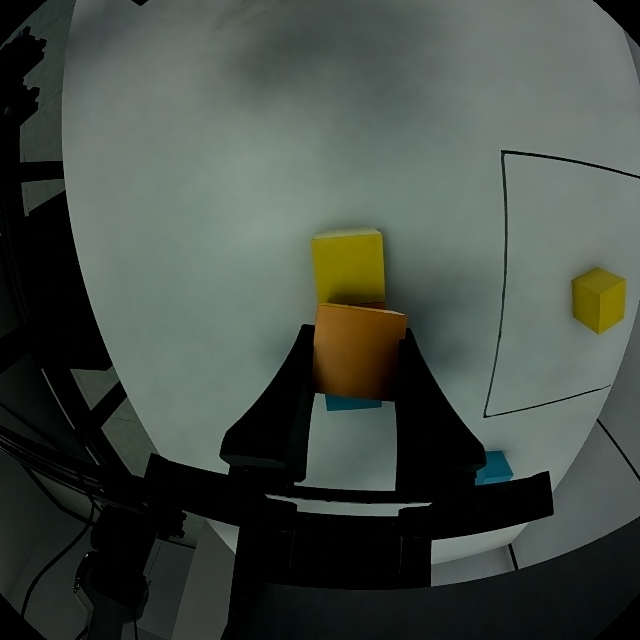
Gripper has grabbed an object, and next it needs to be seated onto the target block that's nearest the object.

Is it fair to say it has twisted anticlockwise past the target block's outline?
No
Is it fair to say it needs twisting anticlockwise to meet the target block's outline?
Yes
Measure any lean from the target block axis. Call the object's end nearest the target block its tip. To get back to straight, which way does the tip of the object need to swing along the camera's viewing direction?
Toward the camera
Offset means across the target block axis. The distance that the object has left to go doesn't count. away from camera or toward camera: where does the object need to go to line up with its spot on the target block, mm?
away from camera, 2.6 mm
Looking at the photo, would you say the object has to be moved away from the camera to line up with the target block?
Yes
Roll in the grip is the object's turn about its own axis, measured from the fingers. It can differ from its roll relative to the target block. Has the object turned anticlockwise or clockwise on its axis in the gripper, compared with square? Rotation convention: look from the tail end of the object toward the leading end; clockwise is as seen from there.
clockwise
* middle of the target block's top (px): [353, 335]
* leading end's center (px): [354, 341]
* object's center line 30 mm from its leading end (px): [356, 351]
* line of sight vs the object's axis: 9°
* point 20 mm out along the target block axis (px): [355, 351]
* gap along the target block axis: 12.8 mm
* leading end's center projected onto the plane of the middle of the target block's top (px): [353, 331]
